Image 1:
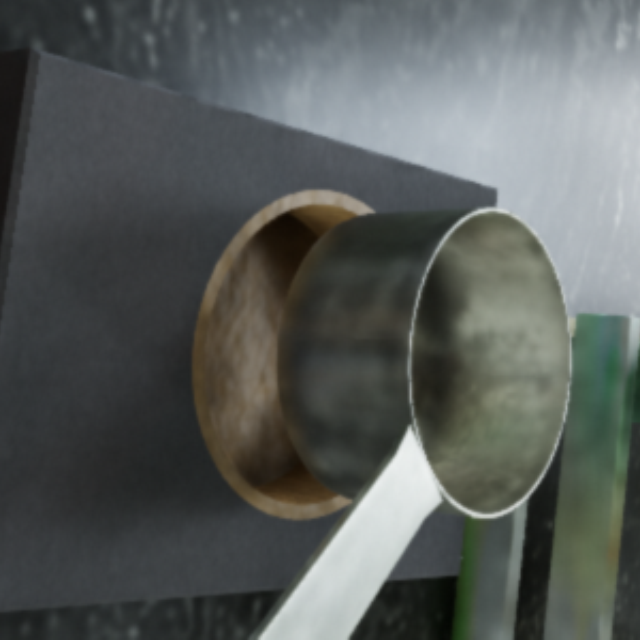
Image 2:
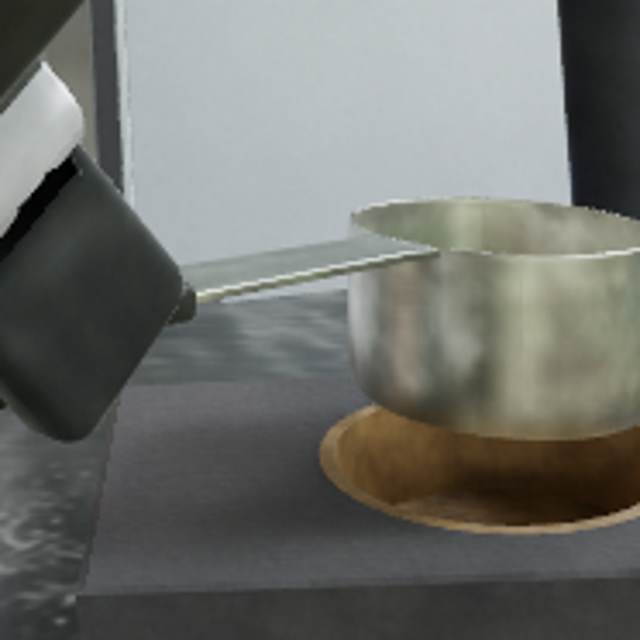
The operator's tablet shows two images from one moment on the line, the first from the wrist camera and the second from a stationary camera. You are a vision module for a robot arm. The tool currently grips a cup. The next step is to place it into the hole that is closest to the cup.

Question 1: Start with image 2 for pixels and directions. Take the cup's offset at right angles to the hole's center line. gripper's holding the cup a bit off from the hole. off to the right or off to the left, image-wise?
to the right

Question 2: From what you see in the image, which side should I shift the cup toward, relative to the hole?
The left

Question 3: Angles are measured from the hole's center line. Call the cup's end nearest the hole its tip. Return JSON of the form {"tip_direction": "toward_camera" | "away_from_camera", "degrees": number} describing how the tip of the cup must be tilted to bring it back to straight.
{"tip_direction": "away_from_camera", "degrees": 4}

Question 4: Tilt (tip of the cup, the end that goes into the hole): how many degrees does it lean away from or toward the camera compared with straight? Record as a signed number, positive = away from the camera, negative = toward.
-4°

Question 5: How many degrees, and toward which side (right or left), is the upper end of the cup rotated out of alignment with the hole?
4° to the right

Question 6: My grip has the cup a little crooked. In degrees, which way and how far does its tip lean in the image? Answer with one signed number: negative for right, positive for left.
4°

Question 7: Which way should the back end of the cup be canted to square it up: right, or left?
It should be canted left.
